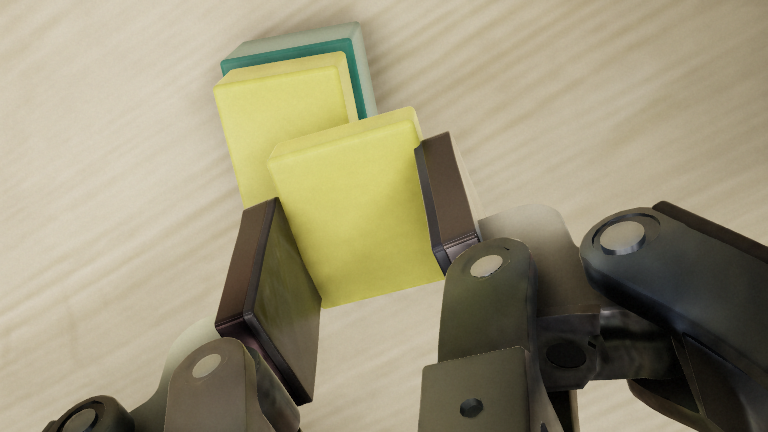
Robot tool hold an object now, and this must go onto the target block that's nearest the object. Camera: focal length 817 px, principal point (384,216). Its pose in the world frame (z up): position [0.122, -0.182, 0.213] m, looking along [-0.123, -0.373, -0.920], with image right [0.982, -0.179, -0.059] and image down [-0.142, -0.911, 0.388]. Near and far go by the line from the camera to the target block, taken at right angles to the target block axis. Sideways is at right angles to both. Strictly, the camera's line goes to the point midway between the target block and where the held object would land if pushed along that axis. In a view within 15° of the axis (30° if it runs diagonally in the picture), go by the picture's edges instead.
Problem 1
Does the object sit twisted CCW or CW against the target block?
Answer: It sits twisted 7° CCW.

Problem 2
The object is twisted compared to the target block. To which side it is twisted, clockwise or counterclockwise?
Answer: Counterclockwise

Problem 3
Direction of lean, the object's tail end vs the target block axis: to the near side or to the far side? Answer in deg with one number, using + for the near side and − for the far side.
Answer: 1

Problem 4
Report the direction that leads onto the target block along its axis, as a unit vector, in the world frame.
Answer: [0.00, 0.00, -1.00]

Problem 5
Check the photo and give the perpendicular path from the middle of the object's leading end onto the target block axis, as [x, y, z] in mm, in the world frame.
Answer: [-18.1, 6.9, 0.0]

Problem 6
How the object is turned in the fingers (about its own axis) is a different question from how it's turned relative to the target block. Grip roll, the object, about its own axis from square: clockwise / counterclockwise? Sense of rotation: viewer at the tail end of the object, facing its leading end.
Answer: clockwise

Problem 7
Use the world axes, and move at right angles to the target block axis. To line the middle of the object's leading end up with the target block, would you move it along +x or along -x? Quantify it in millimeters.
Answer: -x, 18.1 mm
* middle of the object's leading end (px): (368,199)
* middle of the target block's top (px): (289,147)
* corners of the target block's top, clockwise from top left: (209,86), (337,64), (366,205), (246,223)
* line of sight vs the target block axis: 21°
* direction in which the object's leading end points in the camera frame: [0.05, -0.38, 0.92]
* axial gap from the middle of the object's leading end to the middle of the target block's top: 21.0 mm
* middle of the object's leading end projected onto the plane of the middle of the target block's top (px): (375,164)
